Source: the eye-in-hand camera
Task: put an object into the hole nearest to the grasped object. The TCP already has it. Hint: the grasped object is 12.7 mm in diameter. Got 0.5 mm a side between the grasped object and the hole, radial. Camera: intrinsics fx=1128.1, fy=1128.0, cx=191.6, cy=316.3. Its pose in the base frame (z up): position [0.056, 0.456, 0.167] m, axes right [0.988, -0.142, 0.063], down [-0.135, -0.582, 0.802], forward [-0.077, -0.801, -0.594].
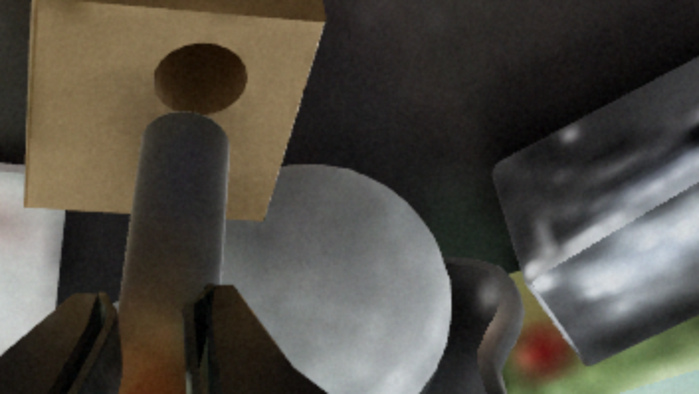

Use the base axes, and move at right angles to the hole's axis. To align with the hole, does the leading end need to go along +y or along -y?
+y
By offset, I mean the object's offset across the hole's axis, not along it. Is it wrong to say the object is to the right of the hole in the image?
Yes
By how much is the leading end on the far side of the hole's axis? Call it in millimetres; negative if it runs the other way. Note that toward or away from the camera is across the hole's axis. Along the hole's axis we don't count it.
2.7
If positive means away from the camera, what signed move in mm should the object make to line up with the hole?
-2.7 mm
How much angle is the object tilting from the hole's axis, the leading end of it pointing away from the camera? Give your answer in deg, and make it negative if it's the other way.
1.2
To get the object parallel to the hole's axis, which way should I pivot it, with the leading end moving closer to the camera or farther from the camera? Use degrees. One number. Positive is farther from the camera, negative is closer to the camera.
-1.2
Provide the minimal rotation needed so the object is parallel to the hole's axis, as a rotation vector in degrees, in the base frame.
[2, 7, 0]
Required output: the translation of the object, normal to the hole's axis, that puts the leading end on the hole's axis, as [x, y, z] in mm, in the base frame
[3.2, 2.5, 0.0]
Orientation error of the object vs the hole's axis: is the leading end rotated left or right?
right
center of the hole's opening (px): x=200, y=80
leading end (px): x=185, y=142
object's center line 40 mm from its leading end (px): x=162, y=373
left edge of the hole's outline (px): x=152, y=84
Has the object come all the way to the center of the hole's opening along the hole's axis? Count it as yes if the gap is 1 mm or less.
no
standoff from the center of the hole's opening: 9.6 mm
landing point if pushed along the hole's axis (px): x=181, y=96
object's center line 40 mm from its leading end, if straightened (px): x=205, y=375
